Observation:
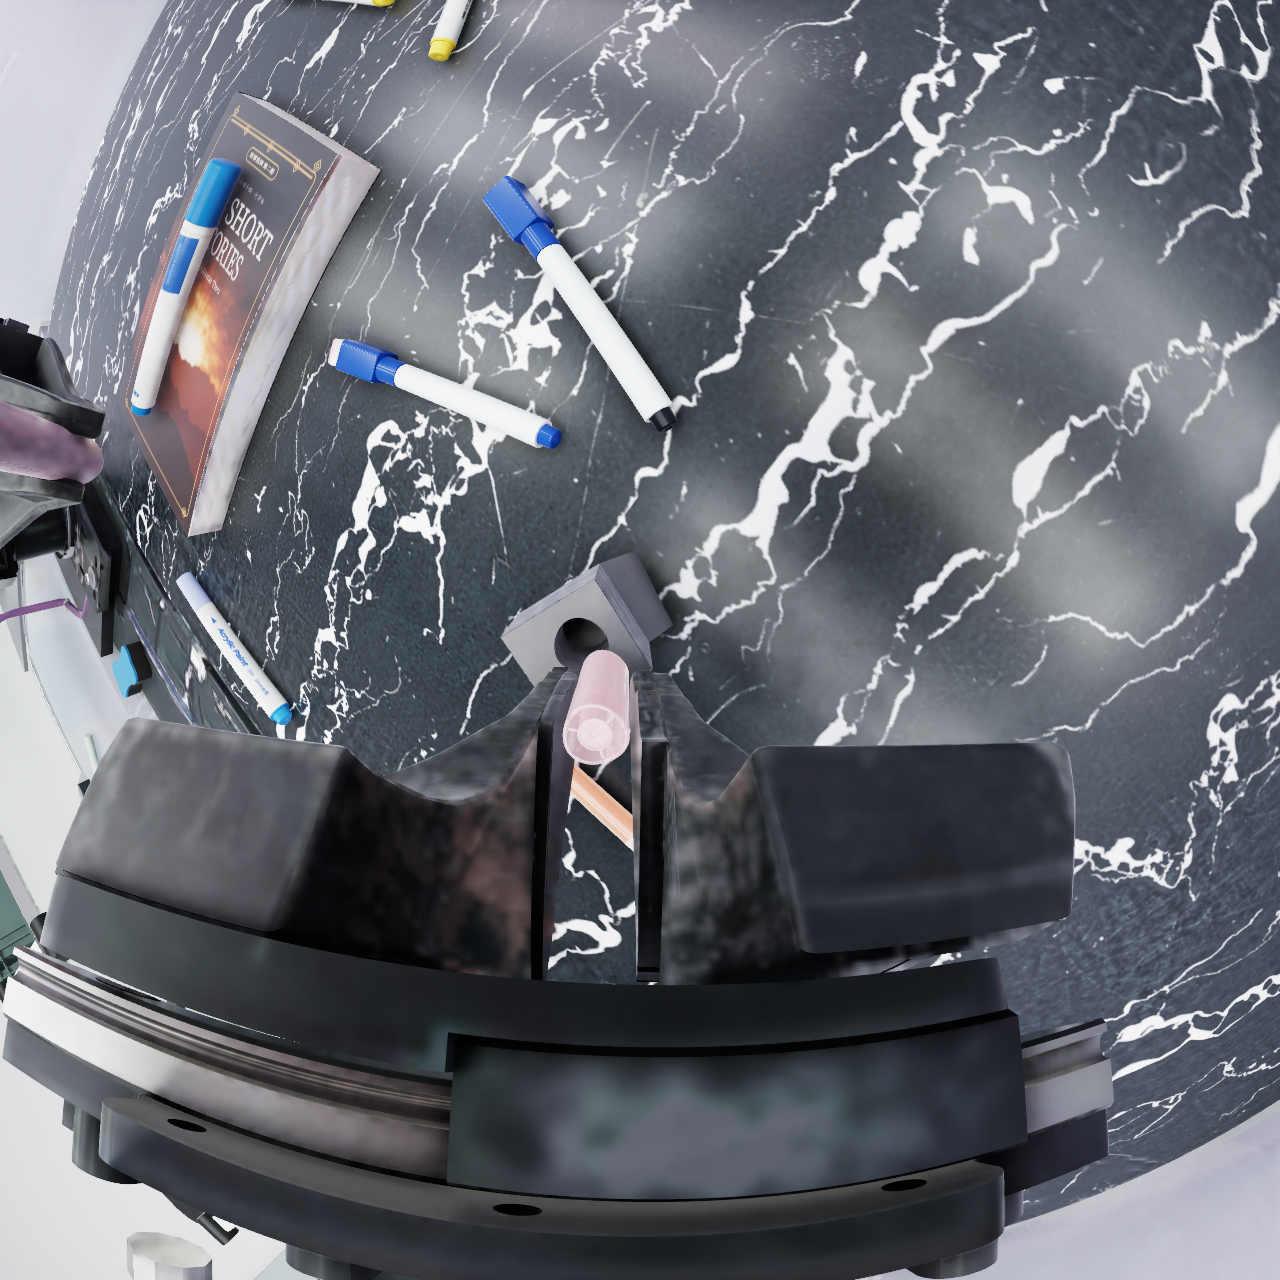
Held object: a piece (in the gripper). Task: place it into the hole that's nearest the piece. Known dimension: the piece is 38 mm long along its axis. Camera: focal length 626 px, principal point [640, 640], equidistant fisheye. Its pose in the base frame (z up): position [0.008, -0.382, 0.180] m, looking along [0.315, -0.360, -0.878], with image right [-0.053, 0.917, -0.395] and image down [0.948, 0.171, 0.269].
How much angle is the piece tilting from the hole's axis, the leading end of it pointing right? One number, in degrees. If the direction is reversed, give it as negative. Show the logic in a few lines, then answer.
Leading end at [604, 673]
30 mm back along its center line: [597, 718]
If it were straight, that would be at [599, 719]
The difference has a component of 1.9 px left
At about 5.0 px/mm, that's 1.9 / 5.0 = 0.4 mm
Its tail end leans asin(0.4 / 30) = 1° that way, so its leading end points right
=> 1
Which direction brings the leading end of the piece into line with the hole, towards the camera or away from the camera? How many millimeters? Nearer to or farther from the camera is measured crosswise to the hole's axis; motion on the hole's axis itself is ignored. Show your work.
Leading end at [604, 673], hole at [580, 645]
Gap along the axis ≈ 2.5 mm
Pushed straight in, it lands at [604, 669]
Its miss has a component of 19.9 px away from the camera
Scale that way ≈ 3.86 px/mm
Offset = 19.9 / 3.86 = 5.2 mm
=> towards, 5.2 mm
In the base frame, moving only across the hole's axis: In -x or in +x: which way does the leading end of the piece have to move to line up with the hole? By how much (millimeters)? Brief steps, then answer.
Move right ≈ -7.0 mm, along [0.14, 0.91, -0.40]
Move away from the camera ≈ -5.2 mm, along [0.99, -0.11, 0.11]
x: -7.0 × 0.14 + -5.2 × 0.99 = -6.1 mm
=> -x, 6.1 mm
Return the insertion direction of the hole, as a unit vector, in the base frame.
[0.06, -0.41, -0.91]
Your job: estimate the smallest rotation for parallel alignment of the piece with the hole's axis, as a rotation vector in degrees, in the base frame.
[-1, 0, 0]
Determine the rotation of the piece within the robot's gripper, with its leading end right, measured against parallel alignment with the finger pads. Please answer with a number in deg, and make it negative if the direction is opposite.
-1
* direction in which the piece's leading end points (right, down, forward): [-0.01, -0.26, 0.97]
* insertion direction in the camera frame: [-0.02, -0.26, 0.97]
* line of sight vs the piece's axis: 18°
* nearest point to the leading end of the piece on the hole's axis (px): [579, 647]
